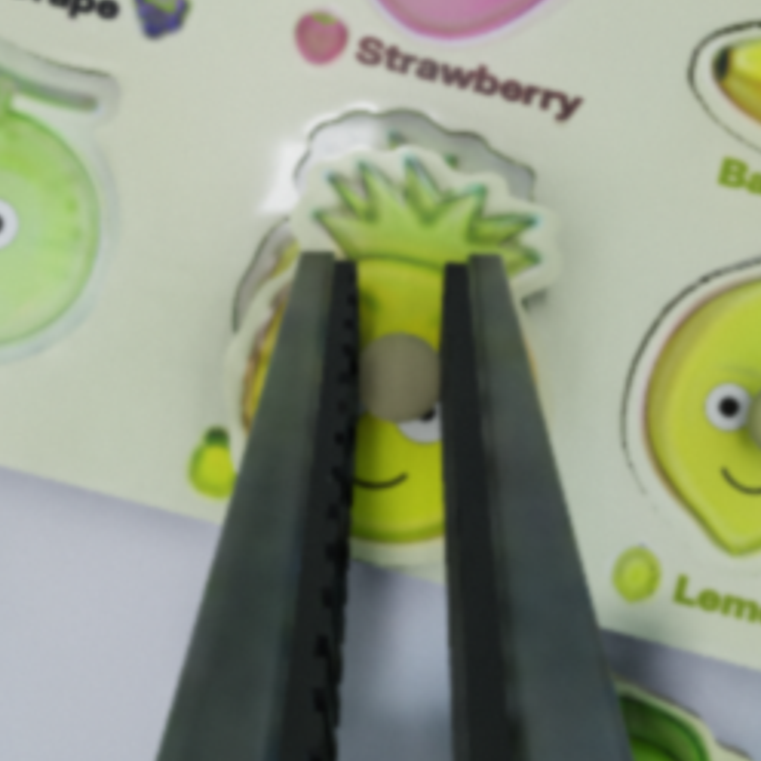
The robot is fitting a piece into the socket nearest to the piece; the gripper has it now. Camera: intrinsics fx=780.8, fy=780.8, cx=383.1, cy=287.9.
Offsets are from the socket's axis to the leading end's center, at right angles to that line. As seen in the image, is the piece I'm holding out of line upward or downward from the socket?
downward

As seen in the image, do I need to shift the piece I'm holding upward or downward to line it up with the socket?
upward

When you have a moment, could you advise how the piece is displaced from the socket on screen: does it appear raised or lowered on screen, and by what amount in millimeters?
Lowered, 9.1 mm

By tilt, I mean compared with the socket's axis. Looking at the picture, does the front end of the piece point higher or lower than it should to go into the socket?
higher

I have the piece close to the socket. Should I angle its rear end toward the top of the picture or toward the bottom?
Top
